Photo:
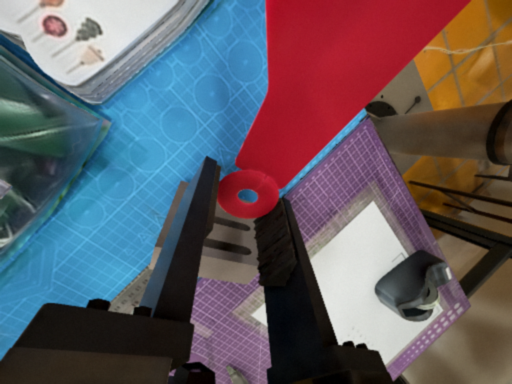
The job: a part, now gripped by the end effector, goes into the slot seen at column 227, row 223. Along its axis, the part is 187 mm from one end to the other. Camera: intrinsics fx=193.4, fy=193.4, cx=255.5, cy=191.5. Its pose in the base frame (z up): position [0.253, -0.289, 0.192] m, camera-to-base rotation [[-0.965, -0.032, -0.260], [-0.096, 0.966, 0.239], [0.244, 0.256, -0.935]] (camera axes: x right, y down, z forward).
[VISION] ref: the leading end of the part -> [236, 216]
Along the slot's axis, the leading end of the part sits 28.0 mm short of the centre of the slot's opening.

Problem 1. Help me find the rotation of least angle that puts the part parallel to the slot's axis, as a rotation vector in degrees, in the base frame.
[-3, 1, 1]
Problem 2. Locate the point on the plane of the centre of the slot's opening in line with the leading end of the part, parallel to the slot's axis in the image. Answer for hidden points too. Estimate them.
[221, 240]
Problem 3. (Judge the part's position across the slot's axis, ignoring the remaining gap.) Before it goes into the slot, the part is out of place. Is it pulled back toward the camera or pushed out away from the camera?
Pulled back
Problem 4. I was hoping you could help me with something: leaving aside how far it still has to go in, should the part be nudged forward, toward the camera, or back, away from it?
back
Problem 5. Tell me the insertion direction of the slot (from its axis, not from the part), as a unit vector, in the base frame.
[0.25, 0.85, -0.46]
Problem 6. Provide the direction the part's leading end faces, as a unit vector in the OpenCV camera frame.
[-0.45, 0.73, 0.52]
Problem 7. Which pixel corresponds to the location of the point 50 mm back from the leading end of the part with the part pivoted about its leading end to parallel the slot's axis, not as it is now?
[272, 155]
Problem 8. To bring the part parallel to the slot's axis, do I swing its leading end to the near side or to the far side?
Far side
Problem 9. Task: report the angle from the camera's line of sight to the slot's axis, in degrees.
43.5°
